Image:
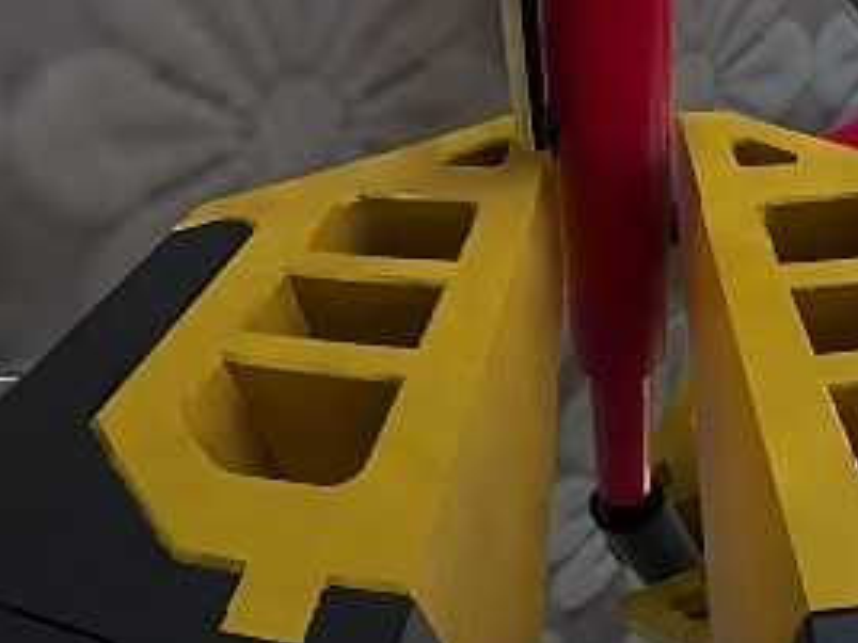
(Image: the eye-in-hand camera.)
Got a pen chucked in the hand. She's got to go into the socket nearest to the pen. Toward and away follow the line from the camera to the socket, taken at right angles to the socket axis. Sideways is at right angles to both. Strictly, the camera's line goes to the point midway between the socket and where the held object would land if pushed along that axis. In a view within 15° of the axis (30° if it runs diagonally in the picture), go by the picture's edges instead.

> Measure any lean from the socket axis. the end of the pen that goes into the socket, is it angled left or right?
left

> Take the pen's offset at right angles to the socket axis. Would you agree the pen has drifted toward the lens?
No

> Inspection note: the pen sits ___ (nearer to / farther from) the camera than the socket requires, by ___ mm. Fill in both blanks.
Farther from, 2 mm
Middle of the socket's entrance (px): (626, 502)
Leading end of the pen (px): (623, 483)
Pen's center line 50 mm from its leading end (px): (615, 267)
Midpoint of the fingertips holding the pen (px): (617, 151)
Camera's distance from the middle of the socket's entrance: 14.7 cm
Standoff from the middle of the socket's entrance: 2 mm
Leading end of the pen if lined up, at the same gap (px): (623, 496)
